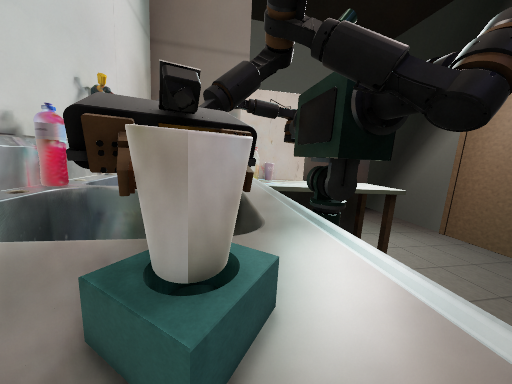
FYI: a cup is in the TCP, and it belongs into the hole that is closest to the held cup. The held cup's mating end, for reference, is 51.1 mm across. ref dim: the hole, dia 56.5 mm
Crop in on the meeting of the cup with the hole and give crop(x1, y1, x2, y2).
crop(70, 104, 350, 384)
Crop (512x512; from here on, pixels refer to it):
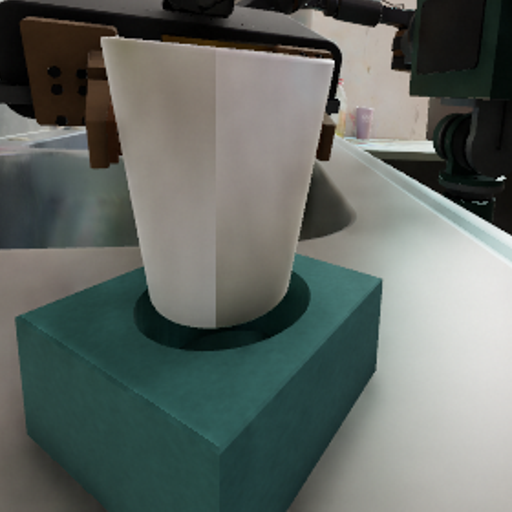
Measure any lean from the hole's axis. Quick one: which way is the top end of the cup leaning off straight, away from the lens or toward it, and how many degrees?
Toward the lens, 6°
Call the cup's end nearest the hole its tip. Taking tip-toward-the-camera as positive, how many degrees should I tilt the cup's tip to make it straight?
6 degrees
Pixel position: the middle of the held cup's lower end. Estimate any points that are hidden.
(222,283)
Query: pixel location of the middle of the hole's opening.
(227,295)
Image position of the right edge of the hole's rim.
(308,286)
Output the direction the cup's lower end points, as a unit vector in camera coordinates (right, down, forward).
[-0.10, 0.96, 0.26]
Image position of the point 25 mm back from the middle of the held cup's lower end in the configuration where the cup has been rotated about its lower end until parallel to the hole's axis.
(222,212)
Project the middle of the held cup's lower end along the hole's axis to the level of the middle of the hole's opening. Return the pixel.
(222,296)
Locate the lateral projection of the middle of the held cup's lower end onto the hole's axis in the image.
(227,282)
